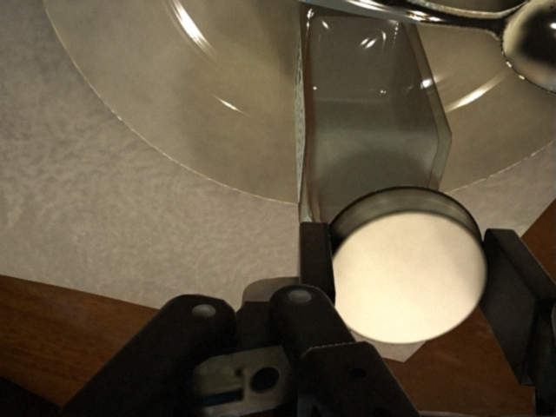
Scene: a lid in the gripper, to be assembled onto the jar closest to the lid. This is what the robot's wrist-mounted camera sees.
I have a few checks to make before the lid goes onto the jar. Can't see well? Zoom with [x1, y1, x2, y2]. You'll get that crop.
[220, 40, 530, 350]
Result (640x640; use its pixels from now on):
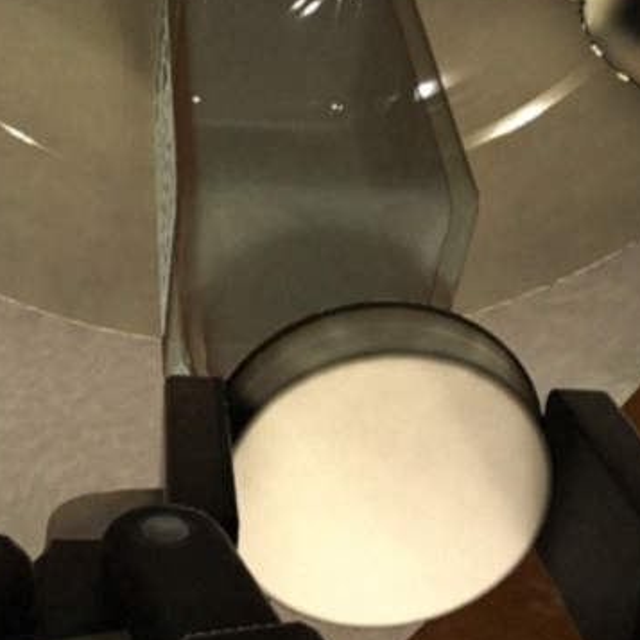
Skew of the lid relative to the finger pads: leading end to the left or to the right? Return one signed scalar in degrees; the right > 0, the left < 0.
-1
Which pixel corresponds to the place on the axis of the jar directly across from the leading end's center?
(337, 454)
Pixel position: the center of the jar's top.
(331, 413)
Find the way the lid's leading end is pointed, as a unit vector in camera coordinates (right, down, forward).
[0.01, -0.47, 0.88]
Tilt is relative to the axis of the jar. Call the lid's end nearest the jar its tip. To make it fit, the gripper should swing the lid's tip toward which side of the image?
Right
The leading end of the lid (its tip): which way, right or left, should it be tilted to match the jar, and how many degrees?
Right, 3°
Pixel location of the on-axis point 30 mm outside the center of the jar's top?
(359, 595)
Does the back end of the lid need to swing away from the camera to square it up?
Yes
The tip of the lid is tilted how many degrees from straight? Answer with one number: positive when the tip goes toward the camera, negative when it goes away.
-14°
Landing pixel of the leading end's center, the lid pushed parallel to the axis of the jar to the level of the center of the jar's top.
(362, 407)
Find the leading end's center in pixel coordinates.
(370, 449)
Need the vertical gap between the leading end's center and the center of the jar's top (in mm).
7
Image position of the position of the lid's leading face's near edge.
(344, 301)
